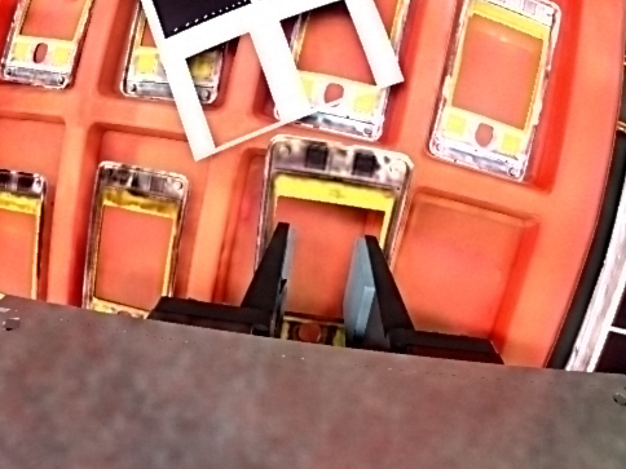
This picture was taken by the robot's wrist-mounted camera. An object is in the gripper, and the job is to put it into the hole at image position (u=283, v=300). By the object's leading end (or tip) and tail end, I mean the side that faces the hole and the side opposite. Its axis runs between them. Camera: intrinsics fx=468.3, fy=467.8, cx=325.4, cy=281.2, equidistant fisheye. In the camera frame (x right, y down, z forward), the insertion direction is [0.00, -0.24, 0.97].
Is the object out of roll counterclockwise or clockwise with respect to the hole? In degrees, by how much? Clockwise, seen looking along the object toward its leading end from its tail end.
Counterclockwise, 3 degrees
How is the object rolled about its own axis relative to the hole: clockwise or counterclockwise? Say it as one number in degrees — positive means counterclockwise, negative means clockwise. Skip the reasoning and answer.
+3
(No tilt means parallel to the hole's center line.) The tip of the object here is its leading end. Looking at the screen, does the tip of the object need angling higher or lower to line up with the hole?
Lower
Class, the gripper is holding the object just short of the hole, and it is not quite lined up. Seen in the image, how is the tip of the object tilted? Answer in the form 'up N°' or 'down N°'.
up 17°
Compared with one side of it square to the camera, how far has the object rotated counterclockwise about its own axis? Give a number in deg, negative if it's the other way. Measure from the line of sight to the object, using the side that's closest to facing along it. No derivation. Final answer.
-8
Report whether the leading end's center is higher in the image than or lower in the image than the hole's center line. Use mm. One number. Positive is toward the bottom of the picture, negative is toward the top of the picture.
-22
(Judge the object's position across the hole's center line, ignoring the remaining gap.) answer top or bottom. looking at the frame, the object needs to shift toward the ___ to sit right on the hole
bottom
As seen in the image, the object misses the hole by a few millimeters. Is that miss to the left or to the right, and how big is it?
To the right, 17 mm
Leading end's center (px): (320, 266)
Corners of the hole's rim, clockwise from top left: (240, 144), (386, 175), (323, 432), (197, 406)
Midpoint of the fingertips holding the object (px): (321, 267)
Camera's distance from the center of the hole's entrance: 20.9 cm
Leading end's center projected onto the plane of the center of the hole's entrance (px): (321, 252)
